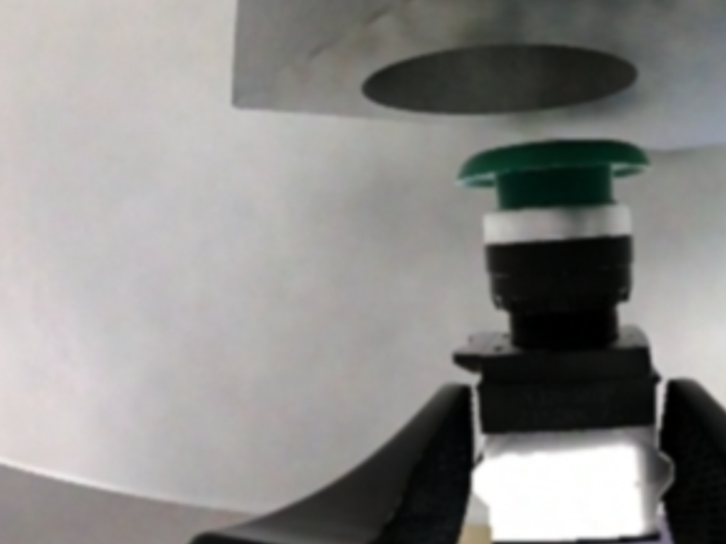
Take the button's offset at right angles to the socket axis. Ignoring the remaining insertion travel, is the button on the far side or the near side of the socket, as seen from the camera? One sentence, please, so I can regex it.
It is on the far side.
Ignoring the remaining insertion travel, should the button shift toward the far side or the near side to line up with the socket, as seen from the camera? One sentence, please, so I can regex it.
It should shift toward the near side.
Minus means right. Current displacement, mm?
-8.8 mm
